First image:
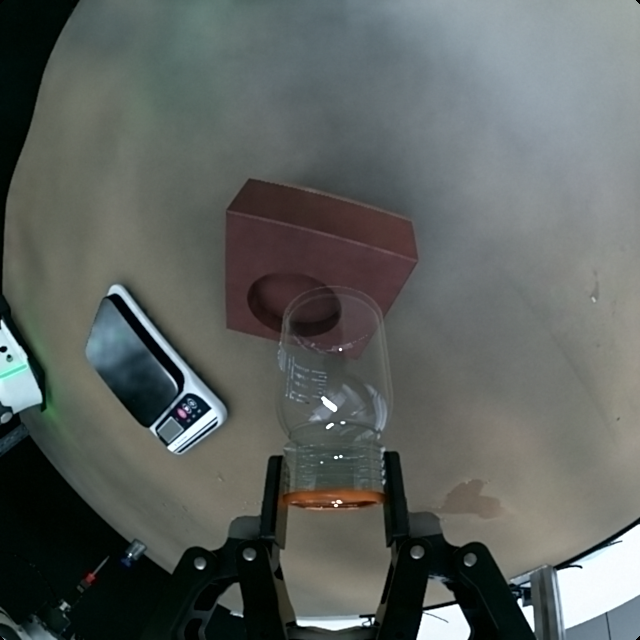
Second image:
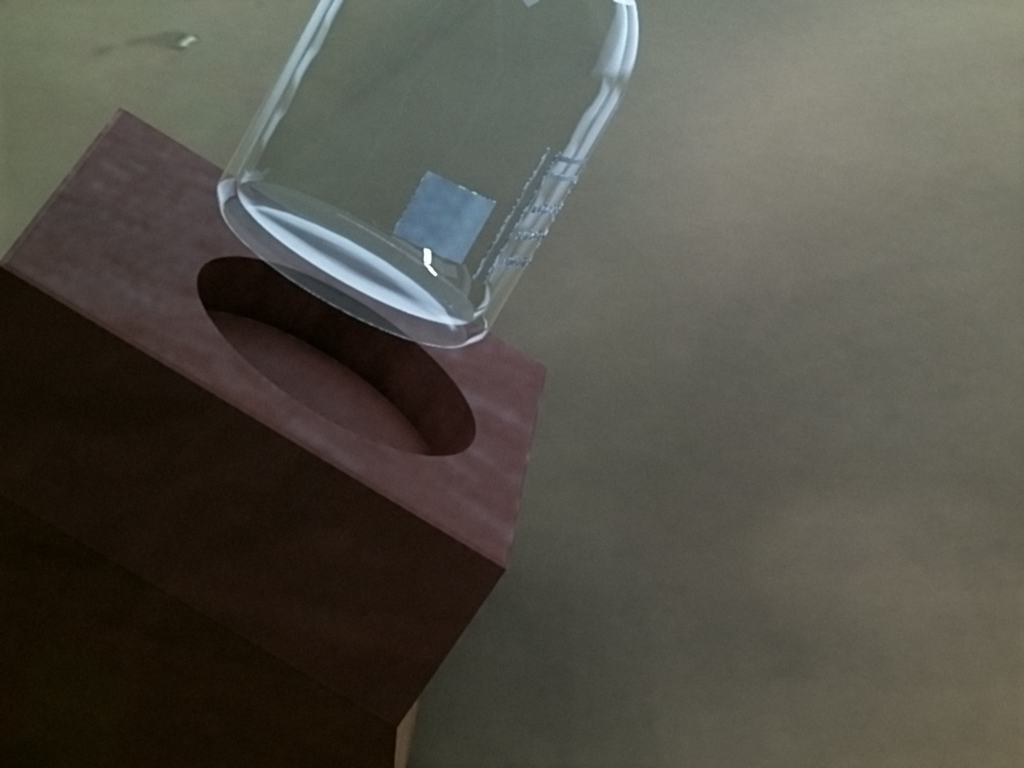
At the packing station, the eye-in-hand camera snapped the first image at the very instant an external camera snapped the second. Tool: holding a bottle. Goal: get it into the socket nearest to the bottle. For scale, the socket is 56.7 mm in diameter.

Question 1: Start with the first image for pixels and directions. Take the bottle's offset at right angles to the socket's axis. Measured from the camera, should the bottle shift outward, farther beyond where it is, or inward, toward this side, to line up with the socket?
Outward

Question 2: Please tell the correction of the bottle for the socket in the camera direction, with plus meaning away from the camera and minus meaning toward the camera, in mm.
+3.4 mm

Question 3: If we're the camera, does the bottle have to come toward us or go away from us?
away from us

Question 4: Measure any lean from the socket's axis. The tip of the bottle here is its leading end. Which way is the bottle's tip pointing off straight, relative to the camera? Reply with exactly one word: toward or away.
away

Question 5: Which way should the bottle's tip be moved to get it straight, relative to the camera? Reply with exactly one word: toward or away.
toward

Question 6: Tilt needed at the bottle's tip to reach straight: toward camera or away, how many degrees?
Toward, 2.0°

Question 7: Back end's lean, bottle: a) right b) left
a

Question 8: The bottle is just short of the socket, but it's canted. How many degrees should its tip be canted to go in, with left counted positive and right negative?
-6.5°

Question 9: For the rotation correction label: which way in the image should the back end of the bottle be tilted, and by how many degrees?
Left, 6.5°

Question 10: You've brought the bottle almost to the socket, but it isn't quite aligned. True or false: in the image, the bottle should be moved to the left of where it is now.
True

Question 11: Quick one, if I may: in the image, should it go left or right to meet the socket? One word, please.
left

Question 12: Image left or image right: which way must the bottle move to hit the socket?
Image left
